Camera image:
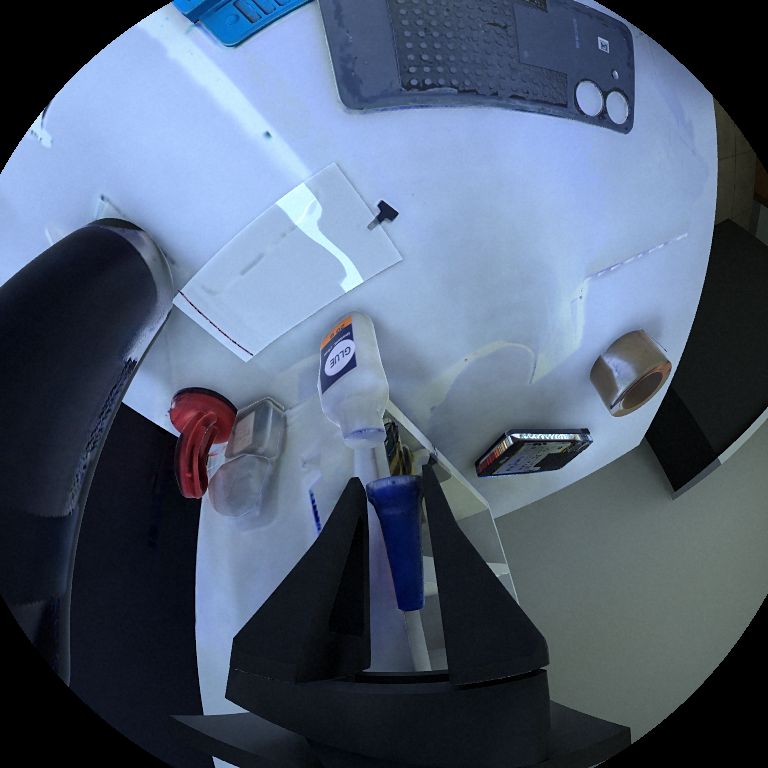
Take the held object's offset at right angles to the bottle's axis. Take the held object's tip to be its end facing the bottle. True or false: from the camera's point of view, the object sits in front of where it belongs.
False
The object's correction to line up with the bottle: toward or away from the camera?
Toward
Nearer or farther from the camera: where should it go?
nearer
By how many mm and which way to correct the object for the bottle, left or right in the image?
8.6 mm left
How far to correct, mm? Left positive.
8.6 mm
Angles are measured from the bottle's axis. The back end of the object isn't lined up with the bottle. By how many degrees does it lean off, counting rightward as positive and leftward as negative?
-2°
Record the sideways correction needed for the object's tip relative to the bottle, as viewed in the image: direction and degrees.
Left, 2°
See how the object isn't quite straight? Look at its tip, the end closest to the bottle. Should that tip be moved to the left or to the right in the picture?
Left
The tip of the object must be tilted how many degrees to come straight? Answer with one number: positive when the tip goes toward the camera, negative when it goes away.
-9°
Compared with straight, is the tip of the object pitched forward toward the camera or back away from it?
The tip is pitched forward toward the camera.
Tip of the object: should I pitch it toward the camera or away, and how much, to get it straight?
Away, 9°
